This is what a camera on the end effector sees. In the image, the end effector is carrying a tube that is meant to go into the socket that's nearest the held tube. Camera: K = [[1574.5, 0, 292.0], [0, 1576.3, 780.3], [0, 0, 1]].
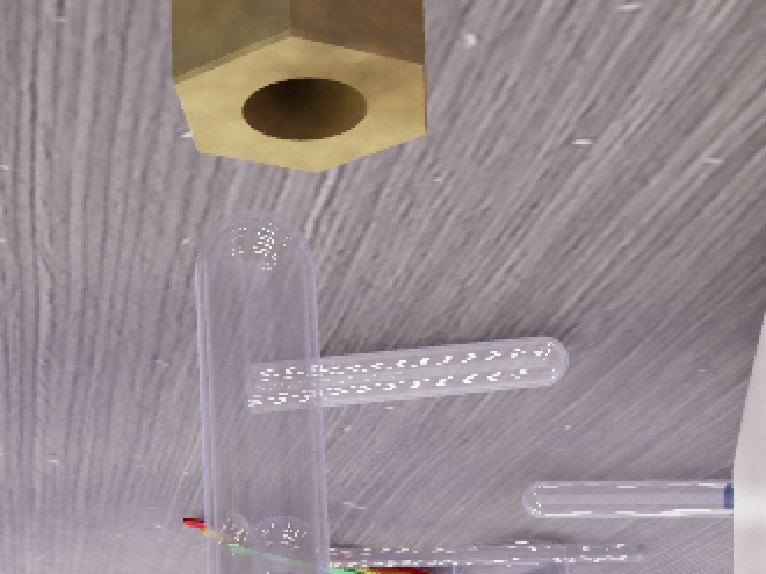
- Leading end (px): [252, 214]
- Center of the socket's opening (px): [304, 110]
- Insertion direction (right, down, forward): [-0.03, -1.00, 0.08]
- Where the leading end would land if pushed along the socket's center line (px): [249, 92]
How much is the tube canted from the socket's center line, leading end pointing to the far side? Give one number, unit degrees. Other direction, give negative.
0
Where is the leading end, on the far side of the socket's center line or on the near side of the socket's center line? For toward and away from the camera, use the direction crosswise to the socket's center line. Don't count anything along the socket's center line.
Near side
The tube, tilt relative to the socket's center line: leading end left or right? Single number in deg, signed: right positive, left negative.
-1
